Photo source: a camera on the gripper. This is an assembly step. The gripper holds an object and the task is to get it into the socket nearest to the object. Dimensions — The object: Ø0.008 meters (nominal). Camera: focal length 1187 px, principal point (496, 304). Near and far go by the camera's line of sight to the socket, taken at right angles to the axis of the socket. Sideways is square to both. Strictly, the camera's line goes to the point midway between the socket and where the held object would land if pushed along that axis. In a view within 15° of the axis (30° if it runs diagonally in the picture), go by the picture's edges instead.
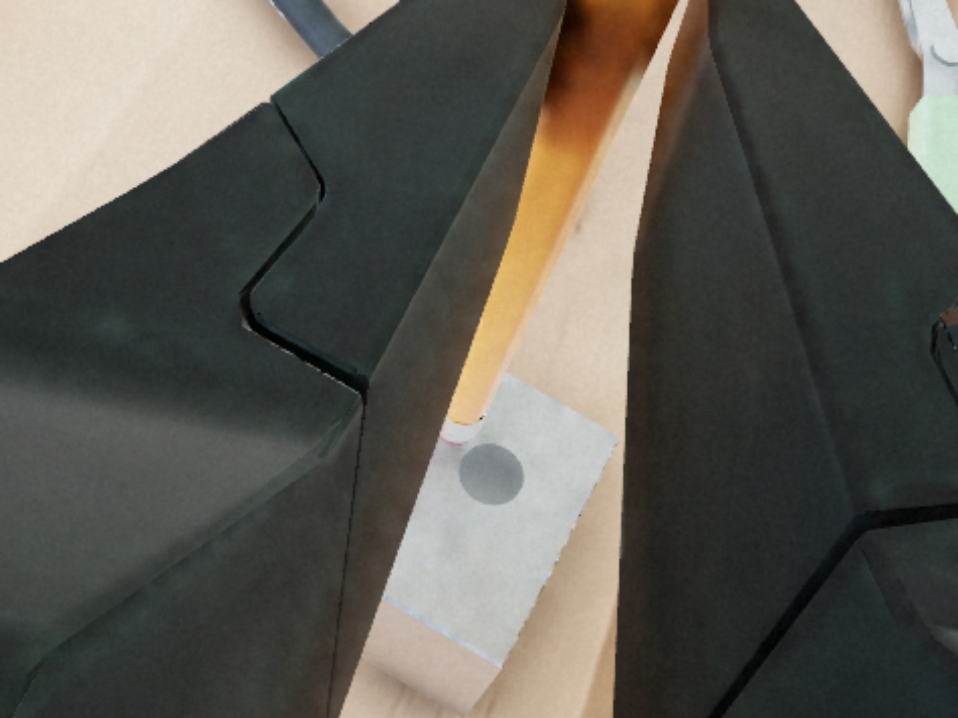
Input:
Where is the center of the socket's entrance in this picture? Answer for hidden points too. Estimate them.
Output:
(491, 474)
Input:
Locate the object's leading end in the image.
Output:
(455, 426)
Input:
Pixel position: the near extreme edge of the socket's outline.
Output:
(479, 502)
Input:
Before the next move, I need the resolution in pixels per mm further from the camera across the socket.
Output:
5.5
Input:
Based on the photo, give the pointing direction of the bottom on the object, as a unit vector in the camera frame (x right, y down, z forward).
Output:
[-0.11, 0.31, 0.94]
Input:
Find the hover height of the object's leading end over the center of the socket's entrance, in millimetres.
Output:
3.3
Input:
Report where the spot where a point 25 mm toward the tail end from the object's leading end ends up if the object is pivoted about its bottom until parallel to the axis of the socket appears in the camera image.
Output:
(485, 352)
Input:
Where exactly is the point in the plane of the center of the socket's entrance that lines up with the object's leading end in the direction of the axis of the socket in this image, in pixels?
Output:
(451, 435)
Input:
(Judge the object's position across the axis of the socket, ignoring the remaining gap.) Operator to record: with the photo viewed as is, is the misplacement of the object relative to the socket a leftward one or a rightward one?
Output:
Leftward
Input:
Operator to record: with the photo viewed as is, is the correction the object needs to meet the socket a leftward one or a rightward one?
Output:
Rightward
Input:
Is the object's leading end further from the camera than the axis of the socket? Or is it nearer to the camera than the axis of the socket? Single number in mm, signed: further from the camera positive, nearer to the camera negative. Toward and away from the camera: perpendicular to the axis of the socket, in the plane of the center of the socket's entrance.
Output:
3.4
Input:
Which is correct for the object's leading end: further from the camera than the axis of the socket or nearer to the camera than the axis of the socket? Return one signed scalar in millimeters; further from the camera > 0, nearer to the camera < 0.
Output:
3.4
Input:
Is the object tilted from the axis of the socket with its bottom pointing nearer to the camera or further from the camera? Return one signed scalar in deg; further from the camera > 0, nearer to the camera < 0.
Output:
15
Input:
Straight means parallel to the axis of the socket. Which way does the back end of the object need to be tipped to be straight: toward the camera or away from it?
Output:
The back end needs to be tipped away from the camera.
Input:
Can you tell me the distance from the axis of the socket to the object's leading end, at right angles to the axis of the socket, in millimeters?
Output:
9.3
